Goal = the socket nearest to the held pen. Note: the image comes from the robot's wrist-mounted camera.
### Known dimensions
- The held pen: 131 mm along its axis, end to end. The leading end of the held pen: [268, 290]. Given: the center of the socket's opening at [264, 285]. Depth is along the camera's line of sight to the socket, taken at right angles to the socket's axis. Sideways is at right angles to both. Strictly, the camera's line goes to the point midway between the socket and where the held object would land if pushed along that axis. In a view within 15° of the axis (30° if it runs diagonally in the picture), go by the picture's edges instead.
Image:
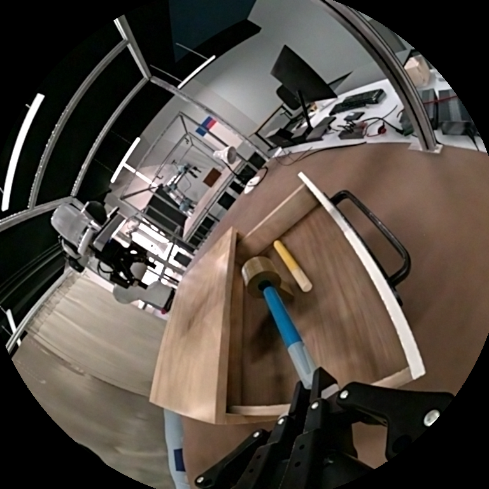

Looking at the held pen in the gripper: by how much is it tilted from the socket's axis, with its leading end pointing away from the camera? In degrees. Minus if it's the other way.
7

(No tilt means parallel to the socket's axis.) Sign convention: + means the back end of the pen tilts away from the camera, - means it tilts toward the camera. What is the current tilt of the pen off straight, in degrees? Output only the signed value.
-7

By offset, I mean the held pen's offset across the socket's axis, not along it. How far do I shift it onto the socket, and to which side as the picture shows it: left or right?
2 mm to the left

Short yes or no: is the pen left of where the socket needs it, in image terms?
No

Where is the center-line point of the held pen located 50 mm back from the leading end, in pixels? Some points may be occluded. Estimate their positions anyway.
[281, 317]

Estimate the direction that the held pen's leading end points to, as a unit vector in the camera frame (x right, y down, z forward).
[-0.15, -0.33, 0.93]

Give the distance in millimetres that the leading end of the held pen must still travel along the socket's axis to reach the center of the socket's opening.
11 mm

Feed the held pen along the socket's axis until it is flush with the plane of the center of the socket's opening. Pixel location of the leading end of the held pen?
[266, 284]

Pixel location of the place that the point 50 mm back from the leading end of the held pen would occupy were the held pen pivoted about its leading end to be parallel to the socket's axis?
[281, 320]
